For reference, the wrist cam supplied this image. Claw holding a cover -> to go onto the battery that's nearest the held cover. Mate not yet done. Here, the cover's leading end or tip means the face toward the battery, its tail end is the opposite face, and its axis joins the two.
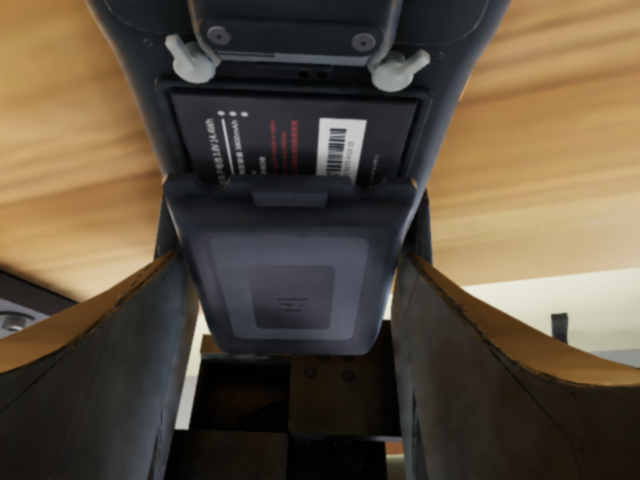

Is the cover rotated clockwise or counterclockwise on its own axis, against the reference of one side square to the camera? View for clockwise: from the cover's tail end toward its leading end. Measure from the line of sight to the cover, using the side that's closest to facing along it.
Counterclockwise
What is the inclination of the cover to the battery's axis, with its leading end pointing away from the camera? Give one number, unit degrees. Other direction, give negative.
+9
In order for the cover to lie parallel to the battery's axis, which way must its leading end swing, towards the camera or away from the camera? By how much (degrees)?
Towards, 9°
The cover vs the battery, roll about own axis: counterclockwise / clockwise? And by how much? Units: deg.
Counterclockwise, 1°
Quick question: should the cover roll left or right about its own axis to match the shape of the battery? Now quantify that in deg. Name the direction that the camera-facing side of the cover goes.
Right, 1°
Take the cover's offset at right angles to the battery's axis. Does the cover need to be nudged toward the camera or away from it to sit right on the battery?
Toward it
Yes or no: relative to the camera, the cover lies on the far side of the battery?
Yes
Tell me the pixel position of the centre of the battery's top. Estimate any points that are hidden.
[295, 194]
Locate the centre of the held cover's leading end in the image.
[293, 274]
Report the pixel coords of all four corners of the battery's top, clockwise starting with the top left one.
[169, 95], [422, 107], [372, 254], [215, 249]
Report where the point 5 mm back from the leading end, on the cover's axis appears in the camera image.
[292, 289]
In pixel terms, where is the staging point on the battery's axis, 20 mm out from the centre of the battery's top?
[292, 266]
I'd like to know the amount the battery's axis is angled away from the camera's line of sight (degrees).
60°
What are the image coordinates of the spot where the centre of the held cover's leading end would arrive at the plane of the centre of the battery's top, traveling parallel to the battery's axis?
[294, 243]
